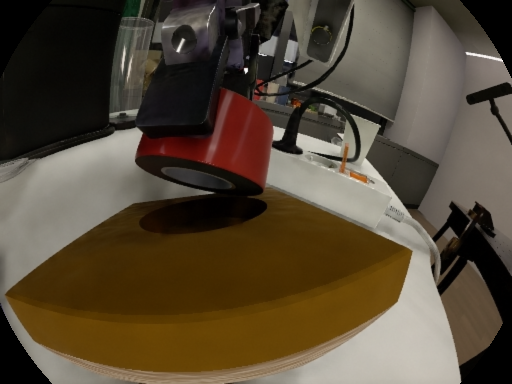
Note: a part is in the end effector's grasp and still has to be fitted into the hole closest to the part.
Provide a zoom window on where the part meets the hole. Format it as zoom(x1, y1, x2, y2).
zoom(90, 50, 340, 300)
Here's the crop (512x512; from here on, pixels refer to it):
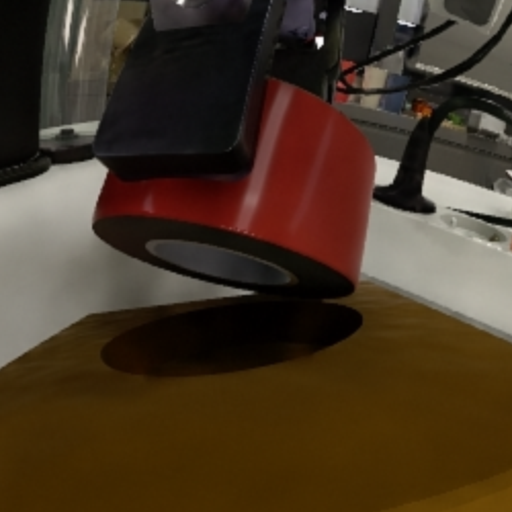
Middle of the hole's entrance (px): (230, 328)
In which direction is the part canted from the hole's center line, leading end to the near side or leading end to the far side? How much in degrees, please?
Near side, 16°
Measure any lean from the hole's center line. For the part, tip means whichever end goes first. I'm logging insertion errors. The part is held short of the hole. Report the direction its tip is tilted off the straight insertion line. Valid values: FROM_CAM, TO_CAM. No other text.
TO_CAM
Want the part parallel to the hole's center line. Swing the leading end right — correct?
Yes
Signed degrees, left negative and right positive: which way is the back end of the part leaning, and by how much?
+20°
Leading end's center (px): (221, 266)
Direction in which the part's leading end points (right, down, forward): [-0.18, 0.97, -0.19]
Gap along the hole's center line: 12.9 mm
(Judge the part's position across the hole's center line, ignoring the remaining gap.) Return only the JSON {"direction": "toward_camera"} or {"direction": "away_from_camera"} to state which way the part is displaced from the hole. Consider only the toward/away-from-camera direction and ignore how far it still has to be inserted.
{"direction": "toward_camera"}
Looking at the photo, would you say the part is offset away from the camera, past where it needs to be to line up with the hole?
No
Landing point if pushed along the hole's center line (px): (229, 332)
